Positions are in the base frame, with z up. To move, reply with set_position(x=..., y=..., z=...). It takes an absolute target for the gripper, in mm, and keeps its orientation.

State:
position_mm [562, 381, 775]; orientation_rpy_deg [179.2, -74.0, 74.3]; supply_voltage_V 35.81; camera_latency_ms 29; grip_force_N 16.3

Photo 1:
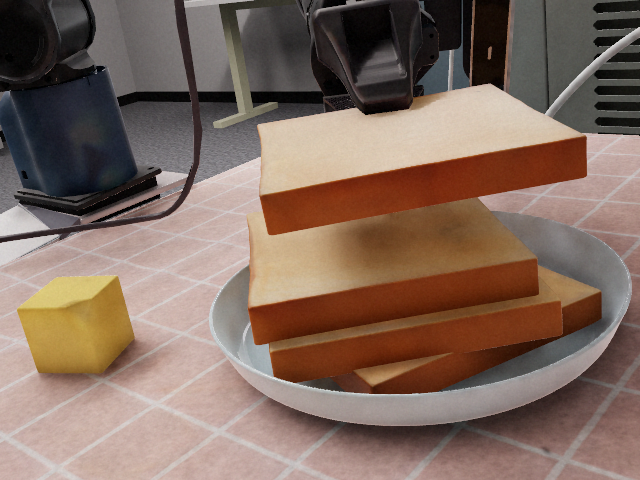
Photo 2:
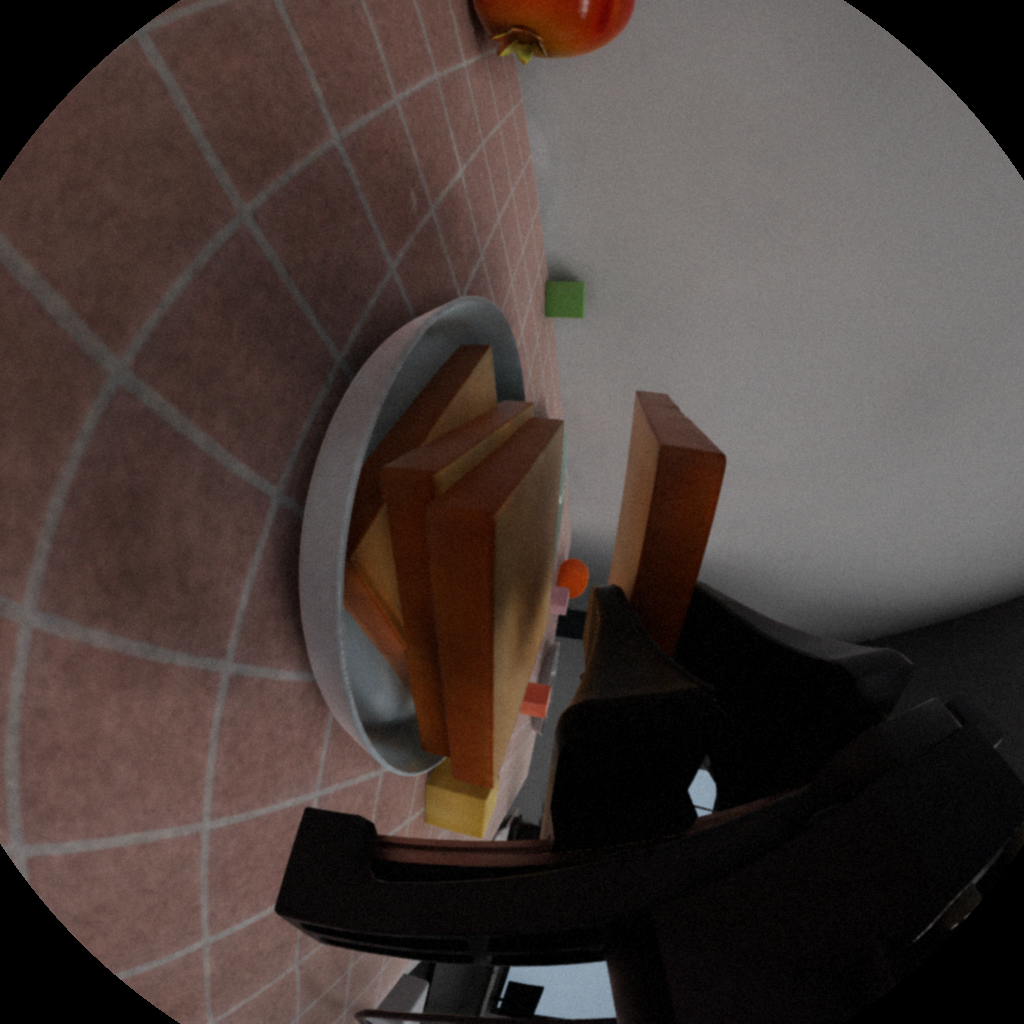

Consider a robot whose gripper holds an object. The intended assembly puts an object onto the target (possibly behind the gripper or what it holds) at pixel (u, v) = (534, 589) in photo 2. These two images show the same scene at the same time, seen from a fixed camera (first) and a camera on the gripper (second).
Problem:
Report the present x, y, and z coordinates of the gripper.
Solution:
[562, 381, 775]
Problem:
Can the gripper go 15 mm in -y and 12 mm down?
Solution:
set_position(x=562, y=366, z=763)
